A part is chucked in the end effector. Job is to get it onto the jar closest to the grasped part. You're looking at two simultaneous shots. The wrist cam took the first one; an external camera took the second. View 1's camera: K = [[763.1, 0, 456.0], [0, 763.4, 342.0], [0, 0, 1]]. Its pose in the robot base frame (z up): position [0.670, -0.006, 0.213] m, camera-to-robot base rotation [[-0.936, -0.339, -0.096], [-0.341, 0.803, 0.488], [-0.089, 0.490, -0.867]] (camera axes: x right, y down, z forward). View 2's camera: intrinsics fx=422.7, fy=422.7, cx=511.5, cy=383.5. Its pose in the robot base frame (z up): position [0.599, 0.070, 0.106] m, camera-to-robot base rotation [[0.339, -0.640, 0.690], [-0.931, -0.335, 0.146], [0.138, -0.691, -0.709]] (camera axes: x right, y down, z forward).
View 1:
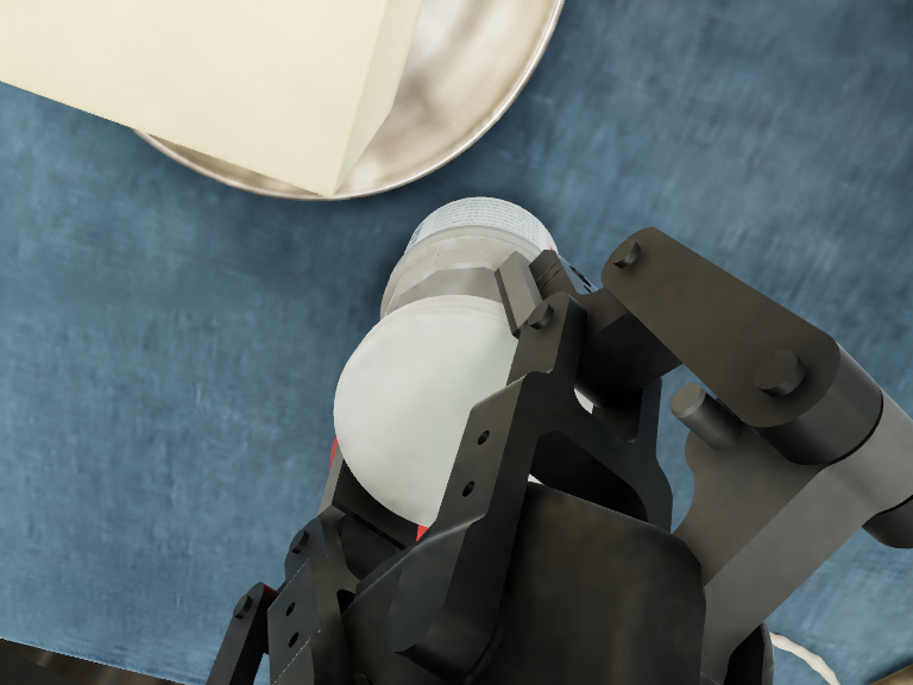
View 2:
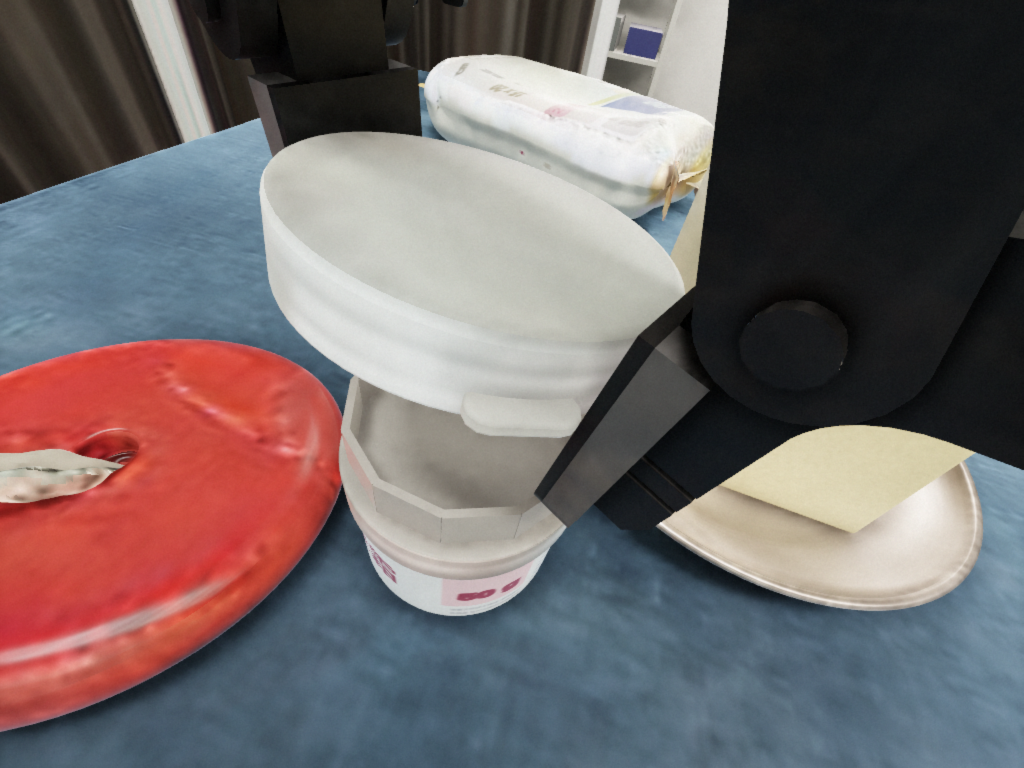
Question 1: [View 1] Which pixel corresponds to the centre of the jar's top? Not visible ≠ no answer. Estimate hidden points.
(470, 345)

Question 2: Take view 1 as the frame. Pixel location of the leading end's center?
(460, 406)

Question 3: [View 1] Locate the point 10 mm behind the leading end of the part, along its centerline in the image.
(453, 427)

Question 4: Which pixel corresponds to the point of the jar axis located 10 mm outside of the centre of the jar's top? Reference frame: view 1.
(467, 366)

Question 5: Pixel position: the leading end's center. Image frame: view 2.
(477, 284)

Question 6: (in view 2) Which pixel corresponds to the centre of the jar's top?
(473, 402)

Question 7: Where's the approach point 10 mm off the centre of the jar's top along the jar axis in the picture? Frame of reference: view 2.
(477, 363)

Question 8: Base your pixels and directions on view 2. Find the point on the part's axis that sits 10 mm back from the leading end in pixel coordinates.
(495, 217)

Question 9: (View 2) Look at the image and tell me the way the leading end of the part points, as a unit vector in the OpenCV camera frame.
[-0.28, 0.71, 0.65]

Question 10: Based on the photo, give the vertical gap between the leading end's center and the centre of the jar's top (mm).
25.2 mm

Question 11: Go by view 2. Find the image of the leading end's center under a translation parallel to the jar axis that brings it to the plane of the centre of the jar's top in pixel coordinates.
(466, 400)

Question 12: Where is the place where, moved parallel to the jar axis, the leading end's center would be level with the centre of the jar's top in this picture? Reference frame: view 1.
(469, 350)

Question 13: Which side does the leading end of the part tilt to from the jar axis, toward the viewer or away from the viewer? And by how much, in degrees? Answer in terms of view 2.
toward, 3.4 degrees

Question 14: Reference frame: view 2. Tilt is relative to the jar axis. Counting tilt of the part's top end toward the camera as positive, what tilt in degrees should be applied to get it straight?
3.4°

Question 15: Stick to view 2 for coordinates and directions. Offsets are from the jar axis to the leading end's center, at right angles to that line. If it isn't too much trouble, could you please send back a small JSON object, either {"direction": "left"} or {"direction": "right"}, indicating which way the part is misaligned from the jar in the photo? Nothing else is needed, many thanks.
{"direction": "left"}

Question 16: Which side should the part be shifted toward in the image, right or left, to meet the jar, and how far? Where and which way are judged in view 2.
Right, 1.2 mm

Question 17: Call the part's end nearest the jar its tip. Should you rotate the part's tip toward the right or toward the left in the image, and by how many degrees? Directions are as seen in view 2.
Toward the right, 8.4°

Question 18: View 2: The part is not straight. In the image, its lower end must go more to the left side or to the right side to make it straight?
right

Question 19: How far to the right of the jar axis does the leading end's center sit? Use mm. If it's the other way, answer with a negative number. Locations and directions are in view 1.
-0.1
